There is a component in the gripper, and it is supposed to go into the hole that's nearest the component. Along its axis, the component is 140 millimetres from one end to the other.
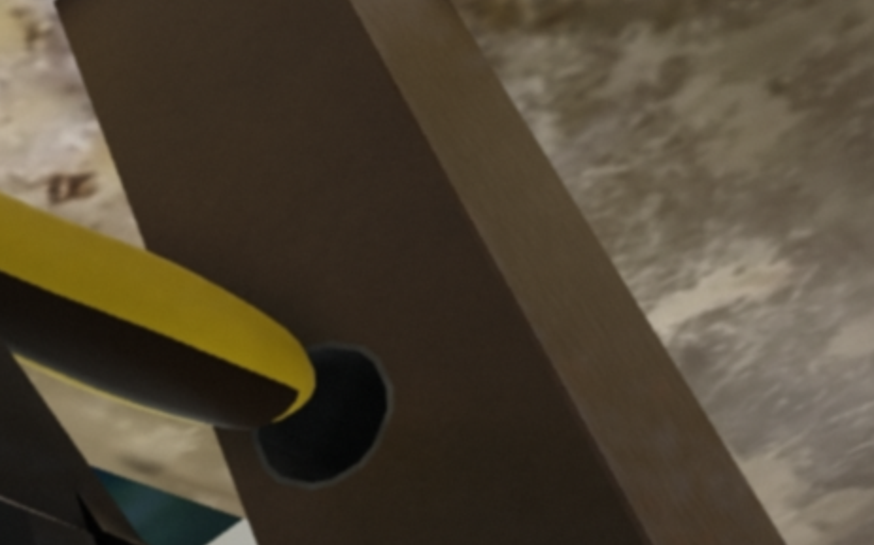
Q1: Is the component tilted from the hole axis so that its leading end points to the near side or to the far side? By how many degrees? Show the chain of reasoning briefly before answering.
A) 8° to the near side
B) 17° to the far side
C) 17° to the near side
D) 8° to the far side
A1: If it were straight, the component would be seen about 37° from end-on
It's seen about 29° from end-on
Its rear end leans 37 - 29 = 8° to the near side, so its leading end points to the far side
Answer: D
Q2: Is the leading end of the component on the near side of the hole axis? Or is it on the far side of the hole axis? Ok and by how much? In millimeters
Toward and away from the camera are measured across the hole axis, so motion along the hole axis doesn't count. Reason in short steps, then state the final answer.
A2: Leading end at [289, 393], hole at [320, 414]
Gap along the axis ≈ 5.4 mm
Pushed straight in, it lands at [323, 411]
Its miss has a component of 1.3 px to the near side
Scale that way ≈ 9.89 px/mm
Offset = 1.3 / 9.89 = 0.1 mm
Answer: 0.1 mm to the near side
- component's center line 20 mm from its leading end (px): [165, 342]
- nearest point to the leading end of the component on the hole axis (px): [286, 397]
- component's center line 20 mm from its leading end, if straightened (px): [144, 322]
